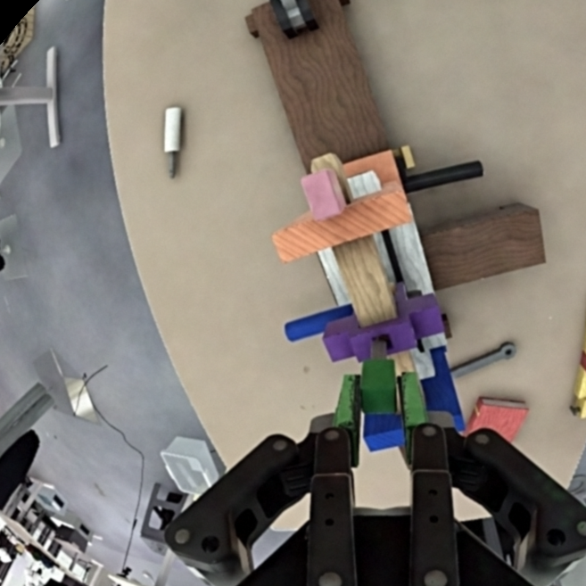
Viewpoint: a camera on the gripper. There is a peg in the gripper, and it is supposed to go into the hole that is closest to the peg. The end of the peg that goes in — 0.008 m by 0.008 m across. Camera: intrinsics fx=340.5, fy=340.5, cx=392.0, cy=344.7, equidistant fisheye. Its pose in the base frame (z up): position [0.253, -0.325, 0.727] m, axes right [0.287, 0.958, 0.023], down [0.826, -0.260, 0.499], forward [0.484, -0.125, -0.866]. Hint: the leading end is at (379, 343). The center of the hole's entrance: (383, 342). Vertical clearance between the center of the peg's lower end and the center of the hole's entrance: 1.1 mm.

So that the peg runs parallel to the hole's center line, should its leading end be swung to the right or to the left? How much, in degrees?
0°
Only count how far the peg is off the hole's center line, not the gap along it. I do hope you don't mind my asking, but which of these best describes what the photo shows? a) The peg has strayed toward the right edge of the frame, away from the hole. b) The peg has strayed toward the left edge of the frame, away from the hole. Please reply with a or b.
b
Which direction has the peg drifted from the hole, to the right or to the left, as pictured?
It has drifted to the left.
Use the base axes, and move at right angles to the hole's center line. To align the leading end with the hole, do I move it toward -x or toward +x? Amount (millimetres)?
+x, 0.7 mm
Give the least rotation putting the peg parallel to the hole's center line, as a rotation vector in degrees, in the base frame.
[0, 0, 0]
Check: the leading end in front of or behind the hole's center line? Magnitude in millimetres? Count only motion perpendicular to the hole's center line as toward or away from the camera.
0.0 mm
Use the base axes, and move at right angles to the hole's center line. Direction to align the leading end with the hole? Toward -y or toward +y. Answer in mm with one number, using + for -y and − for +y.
-2.0
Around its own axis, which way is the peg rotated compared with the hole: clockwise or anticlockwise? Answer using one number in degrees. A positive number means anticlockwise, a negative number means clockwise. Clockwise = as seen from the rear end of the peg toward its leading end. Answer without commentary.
-16
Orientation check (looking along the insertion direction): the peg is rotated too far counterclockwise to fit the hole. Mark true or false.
False
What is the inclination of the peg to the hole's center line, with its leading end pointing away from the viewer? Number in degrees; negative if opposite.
0
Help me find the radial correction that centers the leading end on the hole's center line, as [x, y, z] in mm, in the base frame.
[0.7, 2.0, 0.0]
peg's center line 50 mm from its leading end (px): (378, 399)
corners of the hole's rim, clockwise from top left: (372, 338), (388, 333), (393, 347), (377, 351)
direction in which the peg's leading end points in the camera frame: [-0.03, -0.50, 0.87]
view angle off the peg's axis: 29°
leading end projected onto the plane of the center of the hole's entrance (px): (379, 342)
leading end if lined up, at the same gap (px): (383, 343)
